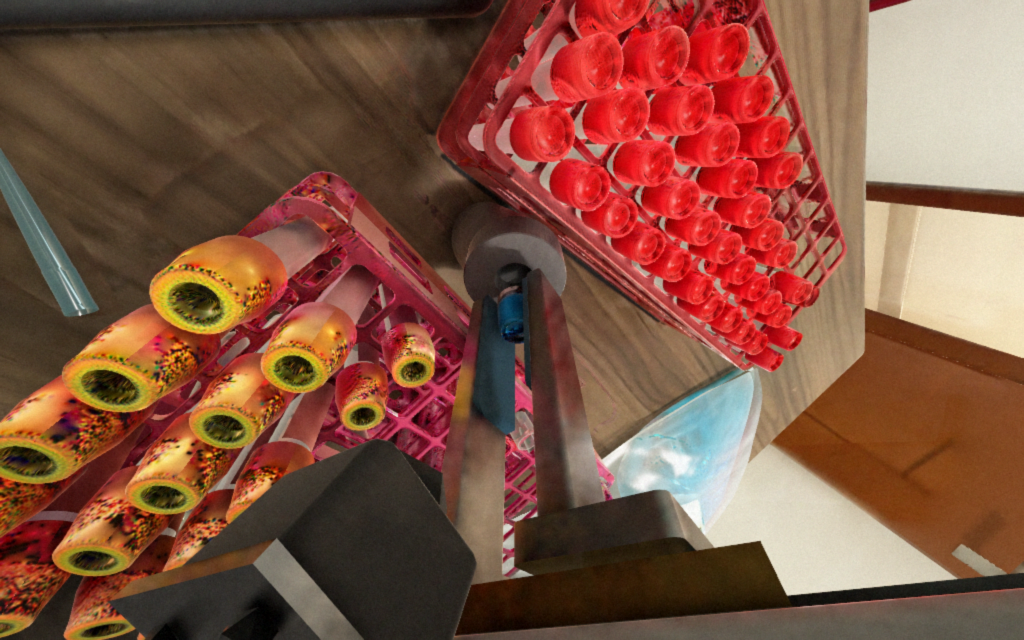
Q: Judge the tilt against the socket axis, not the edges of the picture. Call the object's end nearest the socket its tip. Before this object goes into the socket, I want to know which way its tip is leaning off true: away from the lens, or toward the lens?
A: Toward the lens

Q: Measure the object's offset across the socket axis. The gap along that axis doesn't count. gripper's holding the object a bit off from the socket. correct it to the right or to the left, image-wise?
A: to the left

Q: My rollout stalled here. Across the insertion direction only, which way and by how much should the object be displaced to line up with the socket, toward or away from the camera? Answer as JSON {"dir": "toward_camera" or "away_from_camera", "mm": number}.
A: {"dir": "toward_camera", "mm": 1.9}

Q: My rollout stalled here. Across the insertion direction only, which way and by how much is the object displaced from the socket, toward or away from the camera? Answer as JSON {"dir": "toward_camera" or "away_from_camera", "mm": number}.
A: {"dir": "away_from_camera", "mm": 1.9}
